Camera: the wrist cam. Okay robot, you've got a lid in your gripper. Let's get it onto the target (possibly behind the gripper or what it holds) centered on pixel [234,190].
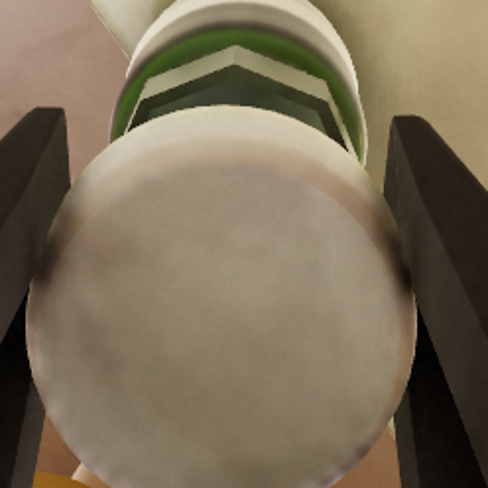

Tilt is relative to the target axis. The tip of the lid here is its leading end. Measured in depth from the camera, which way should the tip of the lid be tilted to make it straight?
Toward the camera

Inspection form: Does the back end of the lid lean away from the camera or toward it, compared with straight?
The back end leans 4° toward the camera.

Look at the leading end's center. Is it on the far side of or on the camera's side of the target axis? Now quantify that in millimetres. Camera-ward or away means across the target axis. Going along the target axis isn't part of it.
Far side, 0.4 mm

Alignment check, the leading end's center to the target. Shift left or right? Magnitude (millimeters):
Right, 0.2 mm
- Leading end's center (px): (224, 283)
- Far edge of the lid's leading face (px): (210, 458)
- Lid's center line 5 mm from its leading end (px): (222, 312)
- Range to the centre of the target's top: 12.2 cm
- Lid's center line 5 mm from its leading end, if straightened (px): (221, 315)
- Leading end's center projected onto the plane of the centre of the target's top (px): (232, 193)
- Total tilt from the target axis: 4°
